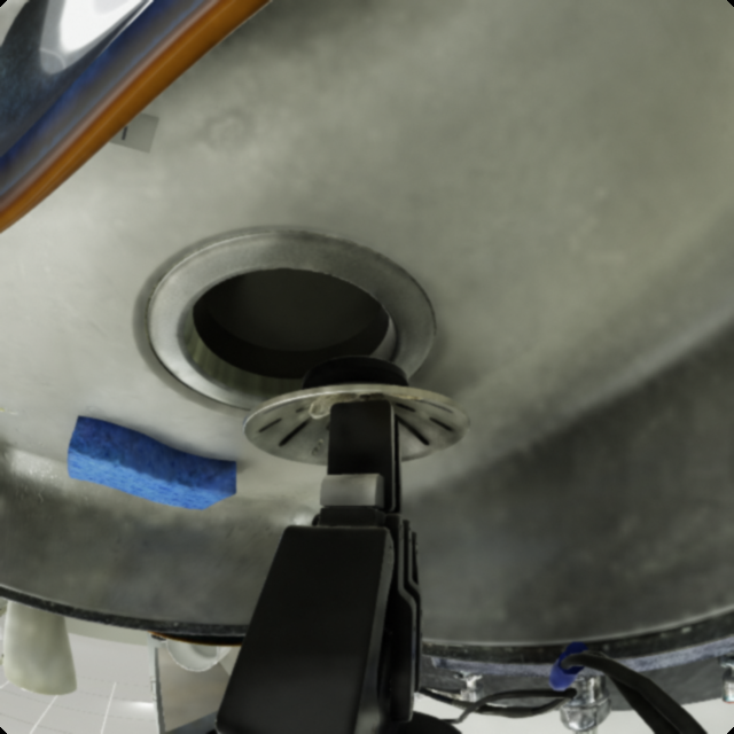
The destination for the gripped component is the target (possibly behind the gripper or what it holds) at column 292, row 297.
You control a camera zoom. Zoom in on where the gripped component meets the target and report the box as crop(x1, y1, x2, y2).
crop(130, 60, 560, 490)
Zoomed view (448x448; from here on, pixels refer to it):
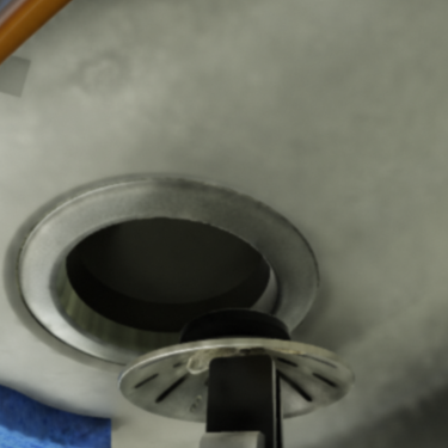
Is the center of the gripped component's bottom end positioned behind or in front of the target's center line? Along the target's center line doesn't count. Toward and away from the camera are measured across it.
Behind
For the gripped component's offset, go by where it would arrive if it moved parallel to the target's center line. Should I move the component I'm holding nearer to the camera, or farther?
I should move it nearer.
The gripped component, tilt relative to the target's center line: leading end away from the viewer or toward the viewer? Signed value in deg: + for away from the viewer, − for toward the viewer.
-3
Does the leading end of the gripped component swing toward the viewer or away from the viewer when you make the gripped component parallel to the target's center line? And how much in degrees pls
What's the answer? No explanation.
3 degrees away
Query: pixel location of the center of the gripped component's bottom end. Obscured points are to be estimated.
[235, 331]
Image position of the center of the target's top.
[169, 247]
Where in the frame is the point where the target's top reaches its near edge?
[163, 166]
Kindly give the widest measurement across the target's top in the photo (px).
190
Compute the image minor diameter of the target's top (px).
136
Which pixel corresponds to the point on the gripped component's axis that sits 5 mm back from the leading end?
[235, 342]
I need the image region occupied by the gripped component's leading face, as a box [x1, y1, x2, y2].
[185, 304, 284, 351]
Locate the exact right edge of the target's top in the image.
[265, 246]
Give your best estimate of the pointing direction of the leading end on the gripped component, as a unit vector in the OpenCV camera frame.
[-0.04, -0.87, 0.50]
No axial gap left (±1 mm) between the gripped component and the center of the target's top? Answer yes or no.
No
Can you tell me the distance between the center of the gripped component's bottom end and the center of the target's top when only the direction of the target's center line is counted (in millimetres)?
40.0
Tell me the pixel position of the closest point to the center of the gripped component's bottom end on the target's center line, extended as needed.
[165, 325]
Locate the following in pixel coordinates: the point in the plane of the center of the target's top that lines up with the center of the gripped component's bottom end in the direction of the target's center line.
[229, 254]
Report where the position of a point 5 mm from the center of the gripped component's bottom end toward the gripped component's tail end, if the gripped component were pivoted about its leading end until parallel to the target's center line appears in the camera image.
[235, 342]
